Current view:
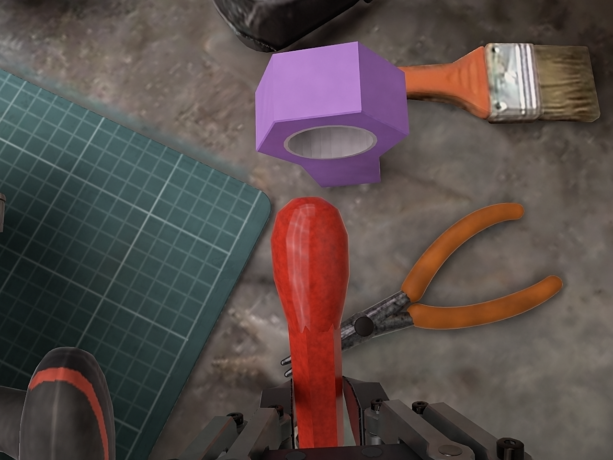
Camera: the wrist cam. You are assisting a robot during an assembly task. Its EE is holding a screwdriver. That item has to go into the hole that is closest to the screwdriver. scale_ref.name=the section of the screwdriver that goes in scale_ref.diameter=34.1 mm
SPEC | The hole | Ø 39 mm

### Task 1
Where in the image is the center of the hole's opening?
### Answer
(330, 143)
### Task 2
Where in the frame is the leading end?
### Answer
(306, 198)
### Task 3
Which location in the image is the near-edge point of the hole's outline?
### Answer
(330, 126)
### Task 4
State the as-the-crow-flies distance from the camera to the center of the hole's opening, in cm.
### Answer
23.2 cm
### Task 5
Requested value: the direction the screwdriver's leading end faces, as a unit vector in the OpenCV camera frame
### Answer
[-0.06, -1.00, 0.05]
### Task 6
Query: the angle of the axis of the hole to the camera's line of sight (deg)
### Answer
69.3
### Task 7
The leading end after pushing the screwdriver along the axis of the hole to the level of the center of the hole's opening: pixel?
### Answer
(305, 144)
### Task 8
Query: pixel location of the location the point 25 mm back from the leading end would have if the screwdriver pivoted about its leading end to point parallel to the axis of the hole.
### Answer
(308, 254)
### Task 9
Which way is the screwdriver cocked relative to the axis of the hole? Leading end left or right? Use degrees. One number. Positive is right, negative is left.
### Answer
-1.5
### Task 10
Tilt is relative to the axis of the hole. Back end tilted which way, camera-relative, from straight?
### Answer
Away from the camera.
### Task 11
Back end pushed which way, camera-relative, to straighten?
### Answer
Toward the camera.
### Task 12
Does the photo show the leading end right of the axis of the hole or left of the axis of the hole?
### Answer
Left
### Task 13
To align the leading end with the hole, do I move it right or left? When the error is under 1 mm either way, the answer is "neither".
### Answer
Right
